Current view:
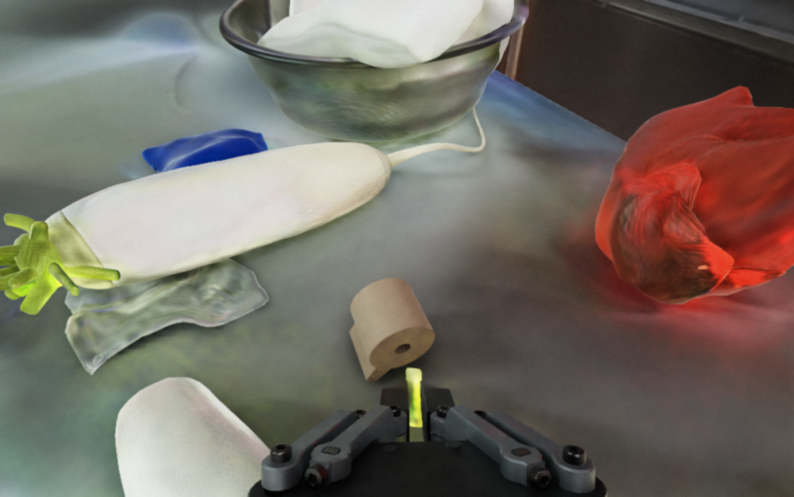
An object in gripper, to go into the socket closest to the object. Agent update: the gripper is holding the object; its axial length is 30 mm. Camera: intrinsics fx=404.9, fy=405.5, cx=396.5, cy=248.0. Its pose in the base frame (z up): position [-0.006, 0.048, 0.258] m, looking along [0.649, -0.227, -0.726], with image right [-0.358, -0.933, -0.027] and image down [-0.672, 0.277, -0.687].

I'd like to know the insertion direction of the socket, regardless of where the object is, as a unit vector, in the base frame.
[1.00, 0.00, 0.00]
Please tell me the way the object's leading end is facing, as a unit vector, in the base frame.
[0.90, -0.35, 0.24]
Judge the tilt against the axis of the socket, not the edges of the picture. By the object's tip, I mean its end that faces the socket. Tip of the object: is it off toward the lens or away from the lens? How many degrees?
Toward the lens, 10.8°
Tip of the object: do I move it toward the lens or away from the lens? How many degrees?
Away from the lens, 10.8°
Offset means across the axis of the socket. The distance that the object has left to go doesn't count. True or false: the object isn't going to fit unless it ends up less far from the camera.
False
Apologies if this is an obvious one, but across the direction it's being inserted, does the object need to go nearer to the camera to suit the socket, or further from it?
further
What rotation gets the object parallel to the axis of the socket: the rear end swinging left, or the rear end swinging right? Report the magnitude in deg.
Right, 23.0°
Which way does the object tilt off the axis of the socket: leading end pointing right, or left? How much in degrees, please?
Right, 23.0°
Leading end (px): x=413, y=367
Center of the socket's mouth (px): x=402, y=348
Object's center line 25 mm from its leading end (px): x=414, y=417
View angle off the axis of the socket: 62.4°
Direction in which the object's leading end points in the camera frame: [0.00, -0.87, 0.49]
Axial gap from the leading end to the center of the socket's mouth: 16.2 mm
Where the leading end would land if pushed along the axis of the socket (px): x=402, y=343
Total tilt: 25.3°
